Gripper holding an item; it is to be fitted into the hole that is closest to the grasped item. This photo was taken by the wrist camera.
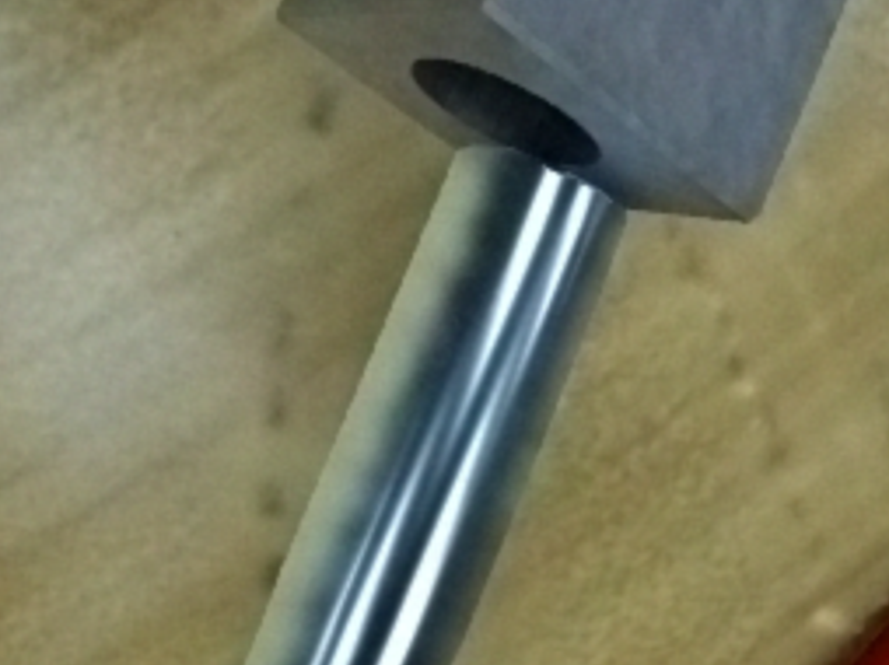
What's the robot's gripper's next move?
Tilt the item's back end 4° left, pivoting on its leading end. Shift the item 3.7 mm left and 5.9 mm toward the camera. Then slide it straight in.
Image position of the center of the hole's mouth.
(504, 114)
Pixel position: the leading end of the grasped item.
(544, 181)
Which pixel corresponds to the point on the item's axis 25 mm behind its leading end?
(380, 580)
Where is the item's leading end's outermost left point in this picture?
(459, 146)
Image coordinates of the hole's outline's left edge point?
(410, 67)
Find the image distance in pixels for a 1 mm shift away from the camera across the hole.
5.2
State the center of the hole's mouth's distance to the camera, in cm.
7.6 cm
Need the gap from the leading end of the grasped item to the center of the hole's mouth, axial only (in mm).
0.9 mm
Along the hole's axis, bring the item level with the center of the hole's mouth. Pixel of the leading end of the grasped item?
(550, 168)
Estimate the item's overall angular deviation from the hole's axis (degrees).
4°
